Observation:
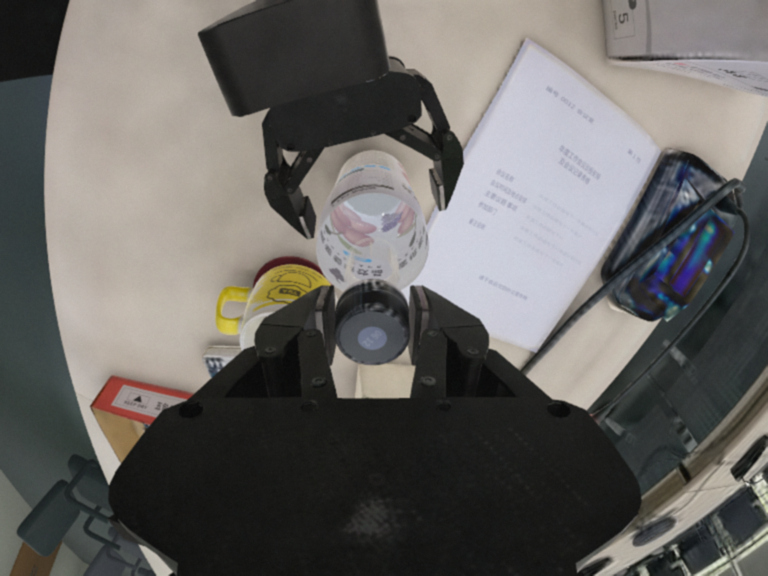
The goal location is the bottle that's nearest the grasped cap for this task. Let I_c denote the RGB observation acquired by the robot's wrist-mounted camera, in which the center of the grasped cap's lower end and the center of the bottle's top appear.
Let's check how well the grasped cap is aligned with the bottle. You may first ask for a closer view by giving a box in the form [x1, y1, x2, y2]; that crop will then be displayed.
[290, 220, 440, 370]
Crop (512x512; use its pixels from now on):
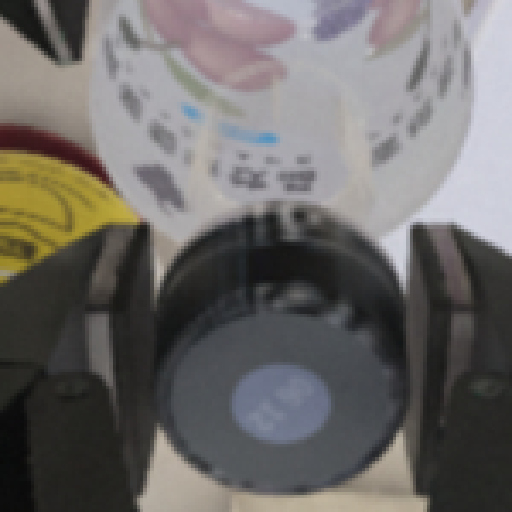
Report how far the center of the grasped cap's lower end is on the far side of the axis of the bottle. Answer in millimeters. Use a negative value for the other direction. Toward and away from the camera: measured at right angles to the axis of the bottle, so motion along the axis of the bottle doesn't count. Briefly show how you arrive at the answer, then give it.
Leading end at (280, 308), bottle at (280, 206)
Gap along the axis ≈ 17.5 mm
Pushed straight on, it lands at (279, 238)
Its miss has a component of 32.0 px away from the camera
Scale that way ≈ 6.22 px/mm
Offset = 32.0 / 6.22 = 5.1 mm
=> 5.1
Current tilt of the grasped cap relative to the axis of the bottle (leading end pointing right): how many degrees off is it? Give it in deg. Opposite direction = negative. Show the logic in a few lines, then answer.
Leading end at (280, 308)
20 mm back along its center line: (280, 402)
If it were straight, that would be at (281, 404)
The difference has a component of 0.8 px left
At about 8.68 px/mm, that's 0.8 / 8.68 = 0.1 mm
Its rear end leans asin(0.1 / 20) = 0° that way
=> 0
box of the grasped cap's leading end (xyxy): [157, 198, 403, 406]
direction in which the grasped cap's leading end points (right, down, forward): [-0.03, -0.49, 0.87]
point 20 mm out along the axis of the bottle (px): (281, 285)
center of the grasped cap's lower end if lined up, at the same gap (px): (281, 274)
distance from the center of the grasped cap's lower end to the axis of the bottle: 5.1 mm
